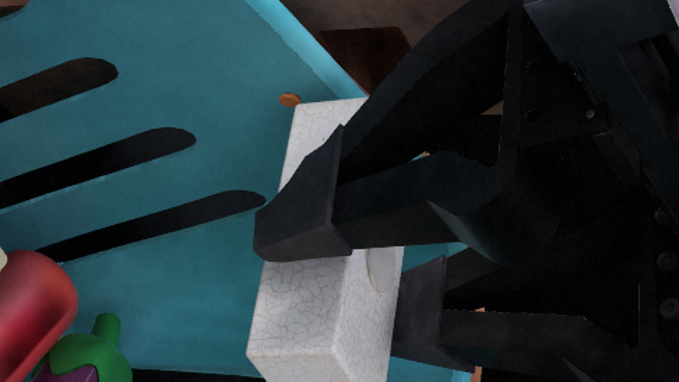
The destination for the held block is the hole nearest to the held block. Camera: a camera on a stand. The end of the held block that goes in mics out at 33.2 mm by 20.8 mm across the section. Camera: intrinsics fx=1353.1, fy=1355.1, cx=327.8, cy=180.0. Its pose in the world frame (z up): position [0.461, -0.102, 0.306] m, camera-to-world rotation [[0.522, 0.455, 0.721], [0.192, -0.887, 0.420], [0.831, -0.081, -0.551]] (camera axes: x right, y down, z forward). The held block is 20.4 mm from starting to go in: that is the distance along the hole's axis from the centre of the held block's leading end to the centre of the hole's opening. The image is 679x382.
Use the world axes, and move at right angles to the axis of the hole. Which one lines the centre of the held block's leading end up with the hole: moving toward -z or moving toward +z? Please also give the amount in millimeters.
3.7 mm +z
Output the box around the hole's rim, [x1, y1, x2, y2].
[317, 26, 442, 100]
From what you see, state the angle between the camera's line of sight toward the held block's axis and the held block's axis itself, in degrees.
55
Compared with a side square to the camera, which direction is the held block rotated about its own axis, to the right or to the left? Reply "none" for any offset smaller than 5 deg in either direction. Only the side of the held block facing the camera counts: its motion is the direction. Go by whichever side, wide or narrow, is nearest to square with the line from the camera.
Left
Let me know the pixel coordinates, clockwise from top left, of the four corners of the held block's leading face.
(294, 102), (375, 94), (415, 174), (338, 180)
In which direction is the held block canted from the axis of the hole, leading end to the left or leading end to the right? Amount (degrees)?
2 deg left
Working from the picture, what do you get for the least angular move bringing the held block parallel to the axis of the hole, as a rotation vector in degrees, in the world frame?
[7, 0, 6]
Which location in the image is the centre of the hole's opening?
(381, 65)
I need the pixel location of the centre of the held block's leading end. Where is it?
(356, 139)
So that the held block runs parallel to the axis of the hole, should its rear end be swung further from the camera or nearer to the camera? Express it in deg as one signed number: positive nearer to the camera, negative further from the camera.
-9
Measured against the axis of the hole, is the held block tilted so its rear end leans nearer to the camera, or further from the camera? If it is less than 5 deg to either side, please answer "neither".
Nearer
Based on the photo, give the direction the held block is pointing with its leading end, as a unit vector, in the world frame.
[0.10, 0.99, -0.12]
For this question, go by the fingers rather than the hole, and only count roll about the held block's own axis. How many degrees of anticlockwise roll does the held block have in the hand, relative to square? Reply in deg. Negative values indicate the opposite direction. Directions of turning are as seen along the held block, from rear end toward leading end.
-12
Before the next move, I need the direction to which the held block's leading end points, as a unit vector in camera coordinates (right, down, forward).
[0.15, -0.82, 0.55]
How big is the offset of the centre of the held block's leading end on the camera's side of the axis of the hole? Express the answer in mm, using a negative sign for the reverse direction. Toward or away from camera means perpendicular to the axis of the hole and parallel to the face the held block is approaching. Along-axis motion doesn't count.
-3.0
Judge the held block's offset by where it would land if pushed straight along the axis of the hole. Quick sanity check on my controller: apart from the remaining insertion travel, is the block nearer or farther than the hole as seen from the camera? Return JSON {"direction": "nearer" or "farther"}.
{"direction": "farther"}
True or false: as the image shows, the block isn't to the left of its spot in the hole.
False
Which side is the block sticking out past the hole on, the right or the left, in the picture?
left
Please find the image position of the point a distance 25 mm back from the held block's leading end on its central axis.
(342, 224)
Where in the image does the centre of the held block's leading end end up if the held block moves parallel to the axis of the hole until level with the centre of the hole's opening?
(371, 69)
